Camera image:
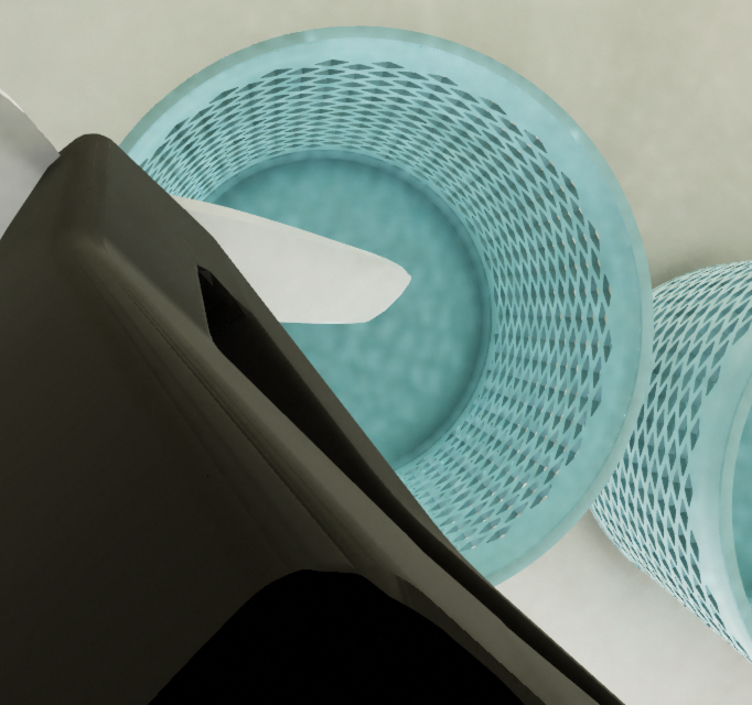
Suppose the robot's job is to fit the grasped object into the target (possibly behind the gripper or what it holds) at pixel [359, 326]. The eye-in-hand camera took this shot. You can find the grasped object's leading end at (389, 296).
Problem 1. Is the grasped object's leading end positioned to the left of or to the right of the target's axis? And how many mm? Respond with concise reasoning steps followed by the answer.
Leading end at (389, 296), target at (359, 326)
Gap along the axis ≈ 13.3 mm
Pushed straight in, it lands at (380, 296)
Its miss has a component of 20.9 px to the right
Scale that way ≈ 6.5 px/mm
Offset = 20.9 / 6.5 = 3.2 mm
Answer: right, 3.2 mm
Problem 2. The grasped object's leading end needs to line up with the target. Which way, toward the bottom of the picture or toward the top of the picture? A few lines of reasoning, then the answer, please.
Leading end at (389, 296), target at (359, 326)
Gap along the axis ≈ 13.3 mm
Pushed straight in, it lands at (380, 296)
Its miss has a component of 29.2 px toward the top of the picture
Scale that way ≈ 6.52 px/mm
Offset = 29.2 / 6.52 = 4.5 mm
Answer: down
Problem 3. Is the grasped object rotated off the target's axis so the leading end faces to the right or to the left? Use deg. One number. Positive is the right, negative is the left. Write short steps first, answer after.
Leading end at (389, 296)
30 mm back along its center line: (317, 281)
If it were straight, that would be at (416, 294)
The difference has a component of 97.1 px to the left
At about 8.39 px/mm, that's 97.1 / 8.39 = 11.6 mm
Its tail end leans asin(11.6 / 30) = 23° that way, so its leading end points to the right
Answer: 23
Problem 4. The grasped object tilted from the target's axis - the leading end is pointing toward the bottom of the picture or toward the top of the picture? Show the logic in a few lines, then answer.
Leading end at (389, 296)
30 mm back along its center line: (317, 281)
If it were straight, that would be at (416, 294)
The difference has a component of 12.7 px toward the top of the picture
At about 8.42 px/mm, that's 12.7 / 8.42 = 1.5 mm
Its tail end leans asin(1.5 / 30) = 3° that way, so its leading end points toward the bottom of the picture
Answer: down
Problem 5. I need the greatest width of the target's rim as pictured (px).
572 px
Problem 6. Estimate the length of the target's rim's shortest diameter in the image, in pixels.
565 px
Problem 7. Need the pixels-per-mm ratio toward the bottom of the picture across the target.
6.5
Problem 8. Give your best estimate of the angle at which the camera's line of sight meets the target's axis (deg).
5 deg
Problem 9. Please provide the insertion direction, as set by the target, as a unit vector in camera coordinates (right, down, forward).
[-0.04, -0.04, 1.00]
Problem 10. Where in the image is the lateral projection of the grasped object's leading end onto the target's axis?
(367, 327)
